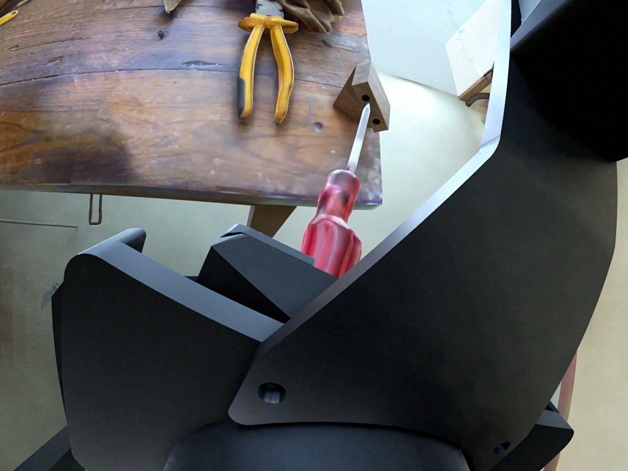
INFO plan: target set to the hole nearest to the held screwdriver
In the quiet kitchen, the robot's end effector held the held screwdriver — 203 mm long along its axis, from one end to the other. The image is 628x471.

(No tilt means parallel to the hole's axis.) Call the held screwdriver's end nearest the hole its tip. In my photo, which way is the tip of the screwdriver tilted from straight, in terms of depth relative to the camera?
Away from the camera
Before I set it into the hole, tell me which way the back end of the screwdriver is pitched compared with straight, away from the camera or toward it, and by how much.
Toward the camera by 7°
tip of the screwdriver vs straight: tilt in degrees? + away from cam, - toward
+7°
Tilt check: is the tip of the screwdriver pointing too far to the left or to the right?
right
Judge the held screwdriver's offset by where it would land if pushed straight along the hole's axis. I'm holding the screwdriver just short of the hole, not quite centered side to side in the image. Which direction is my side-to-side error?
Rightward.
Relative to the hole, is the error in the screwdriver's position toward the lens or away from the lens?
Away from the lens
